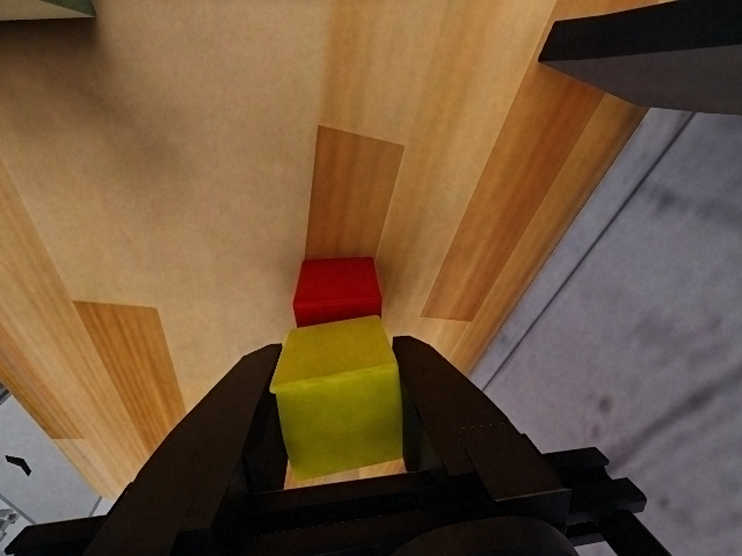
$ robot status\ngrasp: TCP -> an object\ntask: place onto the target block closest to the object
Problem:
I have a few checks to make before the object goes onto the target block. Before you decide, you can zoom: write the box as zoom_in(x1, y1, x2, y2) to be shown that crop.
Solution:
zoom_in(180, 270, 440, 530)
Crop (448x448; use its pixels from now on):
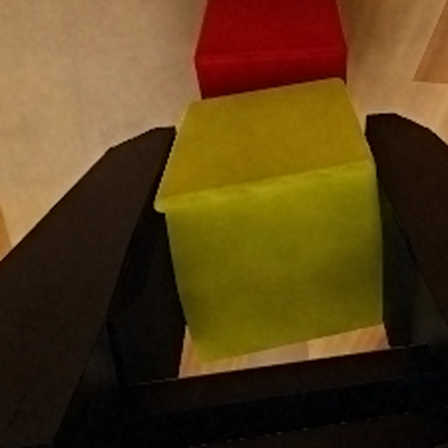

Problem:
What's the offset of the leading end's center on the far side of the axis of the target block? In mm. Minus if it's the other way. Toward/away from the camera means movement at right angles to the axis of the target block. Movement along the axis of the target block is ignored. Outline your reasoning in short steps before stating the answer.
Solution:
Leading end at [276, 152], target block at [275, 109]
Gap along the axis ≈ 7.7 mm
Pushed straight on, it lands at [276, 123]
Its miss has a component of 14.6 px farther from the camera
Scale that way ≈ 3.28 px/mm
Offset = 14.6 / 3.28 = 4.5 mm
Answer: 4.5

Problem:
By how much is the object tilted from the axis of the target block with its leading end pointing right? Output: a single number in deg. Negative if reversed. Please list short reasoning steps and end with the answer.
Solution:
Leading end at [276, 152]
20 mm back along its center line: [280, 224]
If it were straight, that would be at [279, 251]
The difference has a component of 2.1 px right
At about 6.2 px/mm, that's 2.1 / 6.2 = 0.3 mm
Its back end leans asin(0.3 / 20) = 1° that way, so its leading end points left
Answer: -1

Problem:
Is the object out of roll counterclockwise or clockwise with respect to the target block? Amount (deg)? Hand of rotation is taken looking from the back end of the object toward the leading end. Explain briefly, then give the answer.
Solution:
Across its leading end, its midline runs from [201, 166] to [350, 139]
Matched to the target block, that would run from [200, 160] to [350, 145]
So it's rolled about 5° counterclockwise
Answer: counterclockwise, 5 deg

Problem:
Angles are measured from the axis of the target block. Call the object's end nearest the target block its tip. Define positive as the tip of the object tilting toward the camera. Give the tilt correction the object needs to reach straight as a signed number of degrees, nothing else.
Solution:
18

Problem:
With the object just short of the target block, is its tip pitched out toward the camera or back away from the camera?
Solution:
Back away from the camera

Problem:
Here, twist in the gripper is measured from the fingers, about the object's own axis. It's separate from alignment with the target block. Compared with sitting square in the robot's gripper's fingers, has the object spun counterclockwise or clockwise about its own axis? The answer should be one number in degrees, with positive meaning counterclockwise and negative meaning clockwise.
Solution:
6

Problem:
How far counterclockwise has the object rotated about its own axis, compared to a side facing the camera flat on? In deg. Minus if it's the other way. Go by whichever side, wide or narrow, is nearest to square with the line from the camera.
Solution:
6

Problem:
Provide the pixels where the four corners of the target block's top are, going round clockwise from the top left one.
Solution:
[191, 59], [349, 50], [344, 149], [212, 159]

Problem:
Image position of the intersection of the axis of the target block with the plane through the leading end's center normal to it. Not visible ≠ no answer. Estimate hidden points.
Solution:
[276, 138]
